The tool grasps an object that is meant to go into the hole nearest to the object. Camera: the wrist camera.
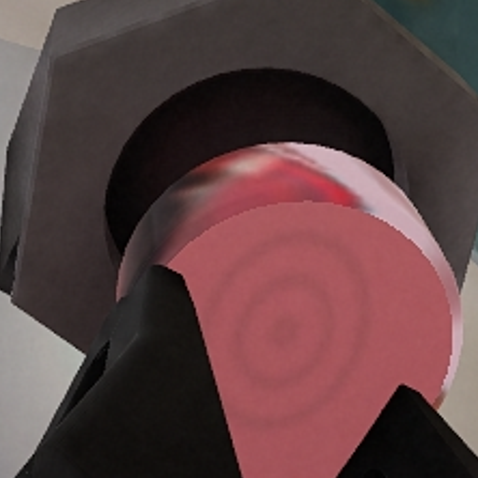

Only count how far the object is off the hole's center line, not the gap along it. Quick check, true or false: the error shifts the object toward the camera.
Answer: False

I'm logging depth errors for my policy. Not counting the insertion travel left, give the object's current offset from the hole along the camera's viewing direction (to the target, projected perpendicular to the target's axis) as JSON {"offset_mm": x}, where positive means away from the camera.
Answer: {"offset_mm": 6.4}
